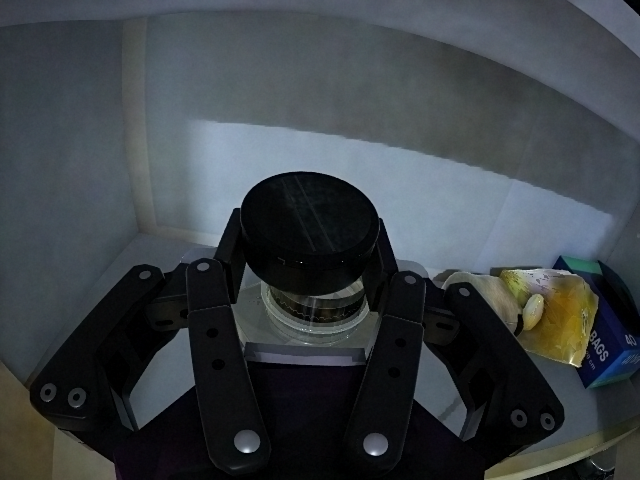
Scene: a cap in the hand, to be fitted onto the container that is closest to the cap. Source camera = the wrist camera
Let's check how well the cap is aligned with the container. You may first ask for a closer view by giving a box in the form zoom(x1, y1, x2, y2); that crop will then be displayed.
zoom(190, 110, 450, 370)
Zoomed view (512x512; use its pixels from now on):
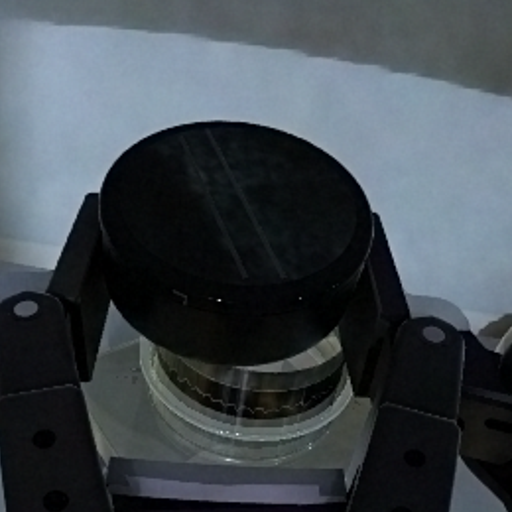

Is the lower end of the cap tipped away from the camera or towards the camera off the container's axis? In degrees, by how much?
Away, 11°

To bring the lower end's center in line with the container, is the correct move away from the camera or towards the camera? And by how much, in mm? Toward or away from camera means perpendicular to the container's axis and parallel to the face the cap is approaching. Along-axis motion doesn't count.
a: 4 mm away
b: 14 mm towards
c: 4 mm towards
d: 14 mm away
a
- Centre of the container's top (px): (259, 302)
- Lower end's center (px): (228, 262)
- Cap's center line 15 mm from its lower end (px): (236, 211)
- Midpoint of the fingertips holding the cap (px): (230, 230)
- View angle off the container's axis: 52°
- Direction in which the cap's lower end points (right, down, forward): [-0.14, 0.69, 0.71]
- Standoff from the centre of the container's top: 13 mm
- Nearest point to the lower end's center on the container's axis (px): (268, 258)
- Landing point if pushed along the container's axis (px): (222, 307)
